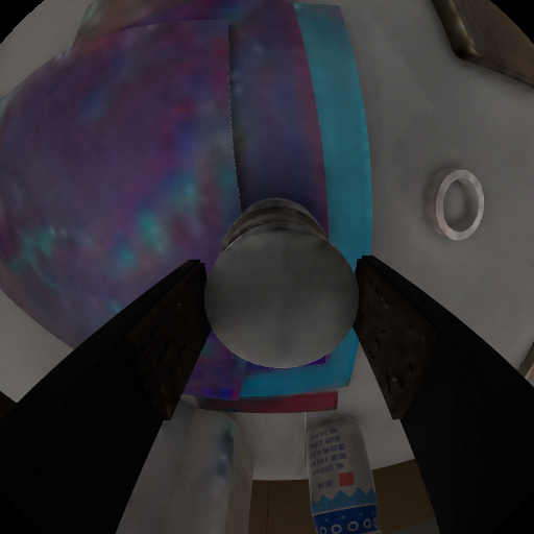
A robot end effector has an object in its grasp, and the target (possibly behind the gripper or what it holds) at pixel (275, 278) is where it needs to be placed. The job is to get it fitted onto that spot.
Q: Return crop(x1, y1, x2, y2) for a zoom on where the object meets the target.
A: crop(190, 180, 390, 380)
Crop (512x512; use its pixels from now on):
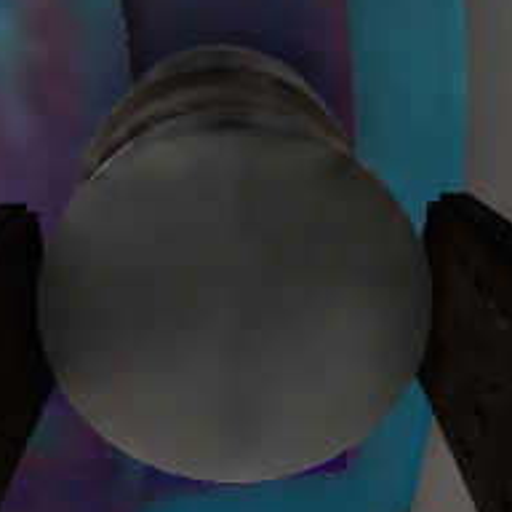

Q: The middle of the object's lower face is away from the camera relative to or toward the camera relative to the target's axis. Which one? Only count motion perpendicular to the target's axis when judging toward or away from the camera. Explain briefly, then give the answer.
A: Leading end at (234, 281), target at (219, 252)
Gap along the axis ≈ 4.9 mm
Pushed straight on, it lands at (234, 266)
Its miss has a component of 13.6 px away from the camera
Scale that way ≈ 6.05 px/mm
Offset = 13.6 / 6.05 = 2.2 mm
Final answer: away

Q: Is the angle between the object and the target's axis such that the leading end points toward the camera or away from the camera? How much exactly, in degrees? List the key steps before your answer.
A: Leading end at (234, 281)
10 mm back along its center line: (234, 312)
If it were straight, that would be at (235, 317)
The difference has a component of 5.1 px toward the camera
At about 6.68 px/mm, that's 5.1 / 6.68 = 0.8 mm
Its tail end leans asin(0.8 / 10) = 5° that way, so its leading end points away from the camera
Final answer: away, 5 degrees

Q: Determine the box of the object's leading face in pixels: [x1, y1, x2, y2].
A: [64, 107, 403, 421]

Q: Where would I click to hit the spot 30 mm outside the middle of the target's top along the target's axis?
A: (215, 374)

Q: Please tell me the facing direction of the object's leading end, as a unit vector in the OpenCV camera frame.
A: [0.05, -0.31, 0.95]

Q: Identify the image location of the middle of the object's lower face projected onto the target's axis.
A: (218, 267)
